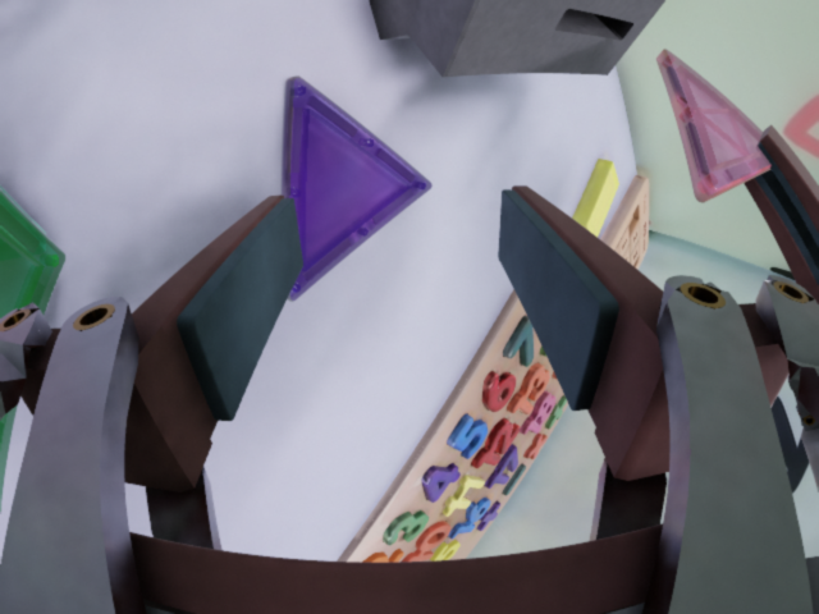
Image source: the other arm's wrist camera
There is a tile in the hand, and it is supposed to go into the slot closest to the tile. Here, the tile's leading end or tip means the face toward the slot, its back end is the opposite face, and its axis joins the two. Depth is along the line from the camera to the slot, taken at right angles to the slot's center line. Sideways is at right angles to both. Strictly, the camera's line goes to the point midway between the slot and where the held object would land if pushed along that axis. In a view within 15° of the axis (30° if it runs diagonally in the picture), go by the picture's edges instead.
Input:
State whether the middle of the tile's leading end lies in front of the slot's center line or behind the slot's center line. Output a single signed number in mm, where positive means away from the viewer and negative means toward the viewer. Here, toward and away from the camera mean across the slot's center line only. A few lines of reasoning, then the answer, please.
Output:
Leading end at [660, 53], slot at [598, 25]
Gap along the axis ≈ 16.8 mm
Pushed straight in, it lands at [629, 22]
Its miss has a component of 20.2 px away from the viewer
Scale that way ≈ 1.37 px/mm
Offset = 20.2 / 1.37 = 14.7 mm
=> 14.7
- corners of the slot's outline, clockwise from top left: [567, 8], [634, 23], [621, 40], [553, 30]
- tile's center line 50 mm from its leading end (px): [752, 167]
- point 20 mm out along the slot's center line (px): [636, 64]
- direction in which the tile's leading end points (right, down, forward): [-0.45, -0.87, 0.22]
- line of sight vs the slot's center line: 60°
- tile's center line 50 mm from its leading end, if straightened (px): [751, 169]
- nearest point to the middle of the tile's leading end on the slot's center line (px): [629, 58]
